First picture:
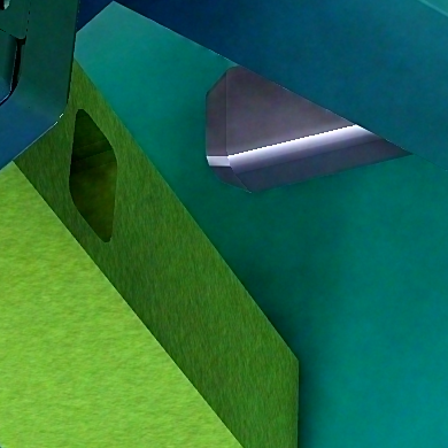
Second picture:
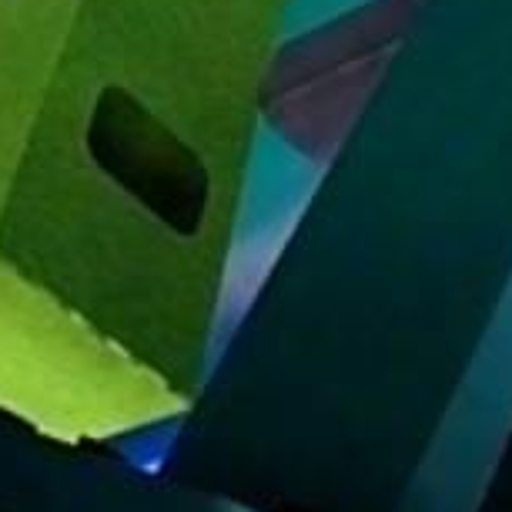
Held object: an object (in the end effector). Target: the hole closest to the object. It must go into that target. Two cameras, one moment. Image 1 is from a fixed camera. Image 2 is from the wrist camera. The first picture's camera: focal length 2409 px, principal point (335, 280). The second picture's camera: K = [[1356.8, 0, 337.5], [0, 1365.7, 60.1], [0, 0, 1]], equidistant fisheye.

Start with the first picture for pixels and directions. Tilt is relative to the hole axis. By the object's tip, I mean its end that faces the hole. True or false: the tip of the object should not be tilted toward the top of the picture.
True
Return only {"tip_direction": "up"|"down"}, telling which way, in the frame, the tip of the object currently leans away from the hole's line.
{"tip_direction": "up"}
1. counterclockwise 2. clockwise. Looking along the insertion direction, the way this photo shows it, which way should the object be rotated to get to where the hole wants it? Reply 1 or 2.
2
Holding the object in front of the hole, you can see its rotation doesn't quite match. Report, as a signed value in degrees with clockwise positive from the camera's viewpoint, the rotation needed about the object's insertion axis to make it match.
+10 degrees
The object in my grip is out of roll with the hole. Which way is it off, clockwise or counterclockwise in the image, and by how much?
Counterclockwise, by 10°.
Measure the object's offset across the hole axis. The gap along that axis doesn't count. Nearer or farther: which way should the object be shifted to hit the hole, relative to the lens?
Farther
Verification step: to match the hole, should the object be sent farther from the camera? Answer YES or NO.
YES
